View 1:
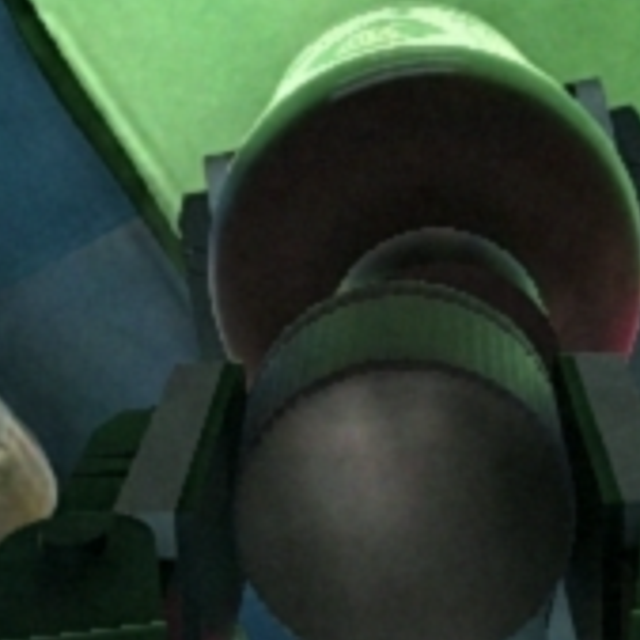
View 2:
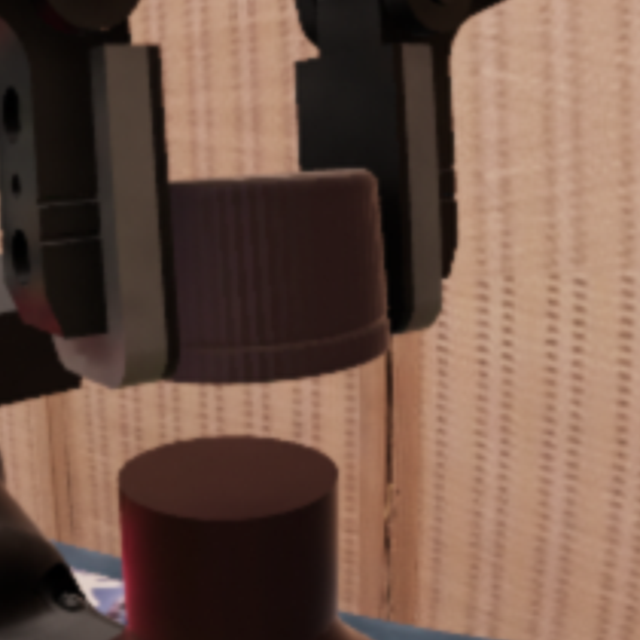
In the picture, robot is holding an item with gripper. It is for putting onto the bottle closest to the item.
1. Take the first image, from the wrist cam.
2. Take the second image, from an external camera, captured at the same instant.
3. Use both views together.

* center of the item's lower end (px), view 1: (401, 424)
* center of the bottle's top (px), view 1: (444, 380)
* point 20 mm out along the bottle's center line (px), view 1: (453, 437)
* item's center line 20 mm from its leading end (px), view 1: (403, 513)
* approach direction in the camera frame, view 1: [-0.02, -0.18, 0.98]
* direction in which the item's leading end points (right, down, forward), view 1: [-0.01, -0.28, 0.96]
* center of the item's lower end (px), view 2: (259, 358)
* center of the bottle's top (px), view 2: (227, 472)
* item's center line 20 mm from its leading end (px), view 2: (248, 199)
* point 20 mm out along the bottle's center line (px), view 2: (224, 320)
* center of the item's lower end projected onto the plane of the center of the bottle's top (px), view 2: (260, 463)
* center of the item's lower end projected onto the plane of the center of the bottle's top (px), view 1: (399, 385)
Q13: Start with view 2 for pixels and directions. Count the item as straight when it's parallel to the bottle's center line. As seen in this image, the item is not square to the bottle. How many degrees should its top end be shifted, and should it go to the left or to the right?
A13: 3 degrees, to the right
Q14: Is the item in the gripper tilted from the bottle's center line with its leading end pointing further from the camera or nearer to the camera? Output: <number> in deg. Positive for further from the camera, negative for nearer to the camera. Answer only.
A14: -5
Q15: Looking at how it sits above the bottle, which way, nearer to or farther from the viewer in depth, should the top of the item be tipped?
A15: Toward the viewer
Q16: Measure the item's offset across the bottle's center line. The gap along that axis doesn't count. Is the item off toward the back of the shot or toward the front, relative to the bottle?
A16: Toward the back
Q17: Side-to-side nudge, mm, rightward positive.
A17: -4.2 mm
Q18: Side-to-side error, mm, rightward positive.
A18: 4.2 mm
